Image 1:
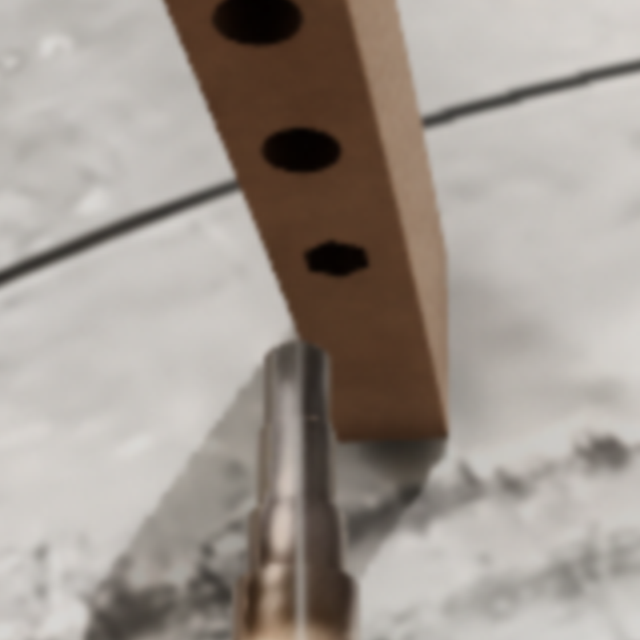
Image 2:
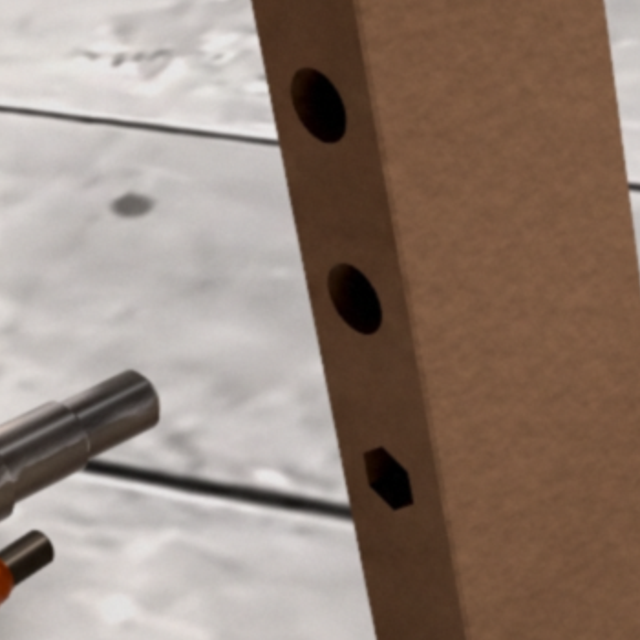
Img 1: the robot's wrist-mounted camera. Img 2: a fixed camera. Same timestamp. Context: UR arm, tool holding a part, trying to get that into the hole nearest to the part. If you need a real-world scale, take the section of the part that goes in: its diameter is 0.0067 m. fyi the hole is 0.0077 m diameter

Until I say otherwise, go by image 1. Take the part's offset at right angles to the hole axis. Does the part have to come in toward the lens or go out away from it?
out

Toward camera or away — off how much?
2.6 mm toward the camera.

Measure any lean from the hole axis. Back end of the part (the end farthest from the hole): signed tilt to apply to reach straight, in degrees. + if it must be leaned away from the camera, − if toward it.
5°
